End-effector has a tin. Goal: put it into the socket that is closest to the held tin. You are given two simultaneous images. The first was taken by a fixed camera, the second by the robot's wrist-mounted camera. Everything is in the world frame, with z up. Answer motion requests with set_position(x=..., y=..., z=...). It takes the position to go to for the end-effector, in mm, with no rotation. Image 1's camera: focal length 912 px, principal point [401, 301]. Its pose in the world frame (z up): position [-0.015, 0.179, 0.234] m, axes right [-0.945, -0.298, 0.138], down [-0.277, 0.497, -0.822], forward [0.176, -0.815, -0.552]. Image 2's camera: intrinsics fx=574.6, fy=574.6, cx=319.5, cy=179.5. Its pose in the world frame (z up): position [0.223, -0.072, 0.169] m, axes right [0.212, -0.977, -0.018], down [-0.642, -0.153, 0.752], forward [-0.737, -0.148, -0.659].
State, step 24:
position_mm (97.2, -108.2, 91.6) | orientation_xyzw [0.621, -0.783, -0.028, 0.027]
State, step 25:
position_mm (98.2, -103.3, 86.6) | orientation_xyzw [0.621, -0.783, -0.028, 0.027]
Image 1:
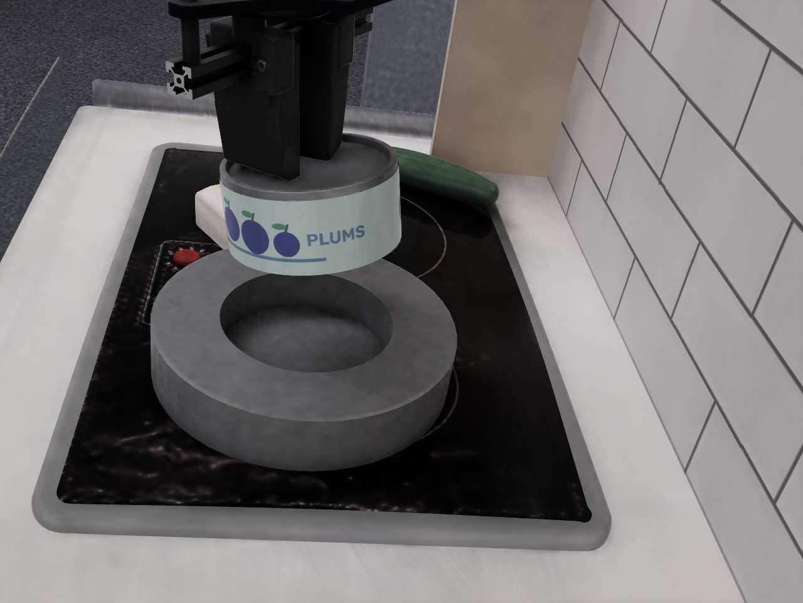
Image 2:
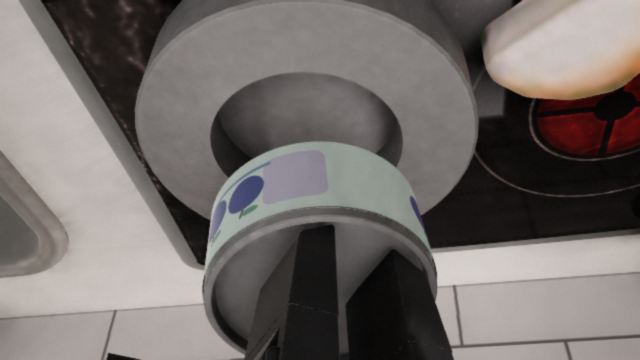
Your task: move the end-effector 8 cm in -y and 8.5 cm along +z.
set_position(x=98.2, y=-183.3, z=171.6)
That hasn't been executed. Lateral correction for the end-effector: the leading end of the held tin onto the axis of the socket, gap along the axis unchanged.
set_position(x=96.8, y=-99.6, z=86.6)
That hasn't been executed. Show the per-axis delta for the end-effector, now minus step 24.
(1.0, 4.9, -5.0)
